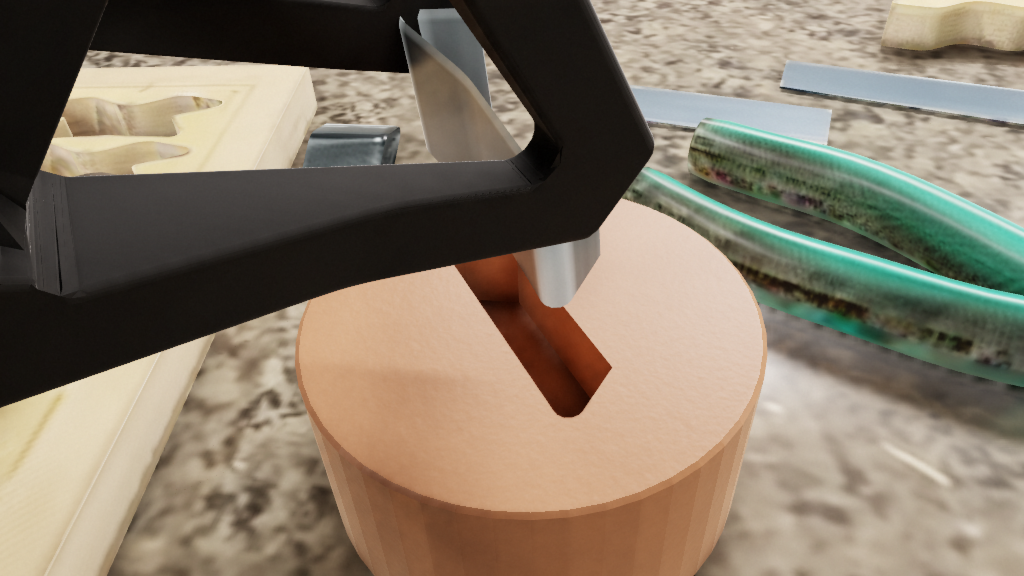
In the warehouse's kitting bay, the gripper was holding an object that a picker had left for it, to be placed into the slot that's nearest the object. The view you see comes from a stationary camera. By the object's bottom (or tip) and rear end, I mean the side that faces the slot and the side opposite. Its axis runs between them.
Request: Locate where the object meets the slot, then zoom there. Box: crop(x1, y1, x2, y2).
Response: crop(210, 0, 720, 510)
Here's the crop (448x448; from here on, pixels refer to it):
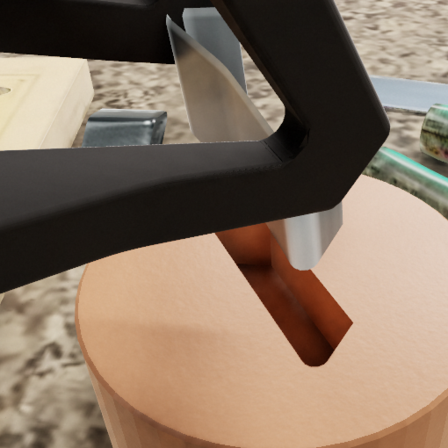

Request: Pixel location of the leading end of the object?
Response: [264, 179]

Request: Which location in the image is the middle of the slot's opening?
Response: [279, 275]

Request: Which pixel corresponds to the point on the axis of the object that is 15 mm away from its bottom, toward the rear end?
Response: [254, 106]

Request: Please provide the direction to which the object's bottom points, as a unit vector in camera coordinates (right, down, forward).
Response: [0.11, 0.70, 0.70]

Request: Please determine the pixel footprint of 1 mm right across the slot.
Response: 5.0

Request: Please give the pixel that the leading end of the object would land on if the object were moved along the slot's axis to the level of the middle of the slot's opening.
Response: [269, 281]

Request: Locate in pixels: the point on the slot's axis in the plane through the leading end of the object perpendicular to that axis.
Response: [276, 173]

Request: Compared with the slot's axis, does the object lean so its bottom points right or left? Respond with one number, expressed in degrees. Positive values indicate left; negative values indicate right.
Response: -4

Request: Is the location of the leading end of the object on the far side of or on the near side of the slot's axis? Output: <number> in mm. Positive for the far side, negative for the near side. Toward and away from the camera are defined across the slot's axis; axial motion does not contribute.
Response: -1.5

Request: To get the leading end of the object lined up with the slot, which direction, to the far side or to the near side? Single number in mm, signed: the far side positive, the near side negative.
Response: +1.5

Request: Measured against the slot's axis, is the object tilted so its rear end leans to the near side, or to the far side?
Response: near side

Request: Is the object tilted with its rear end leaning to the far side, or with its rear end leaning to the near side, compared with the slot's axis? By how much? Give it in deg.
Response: 4 degrees to the near side

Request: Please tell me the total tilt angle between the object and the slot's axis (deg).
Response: 6
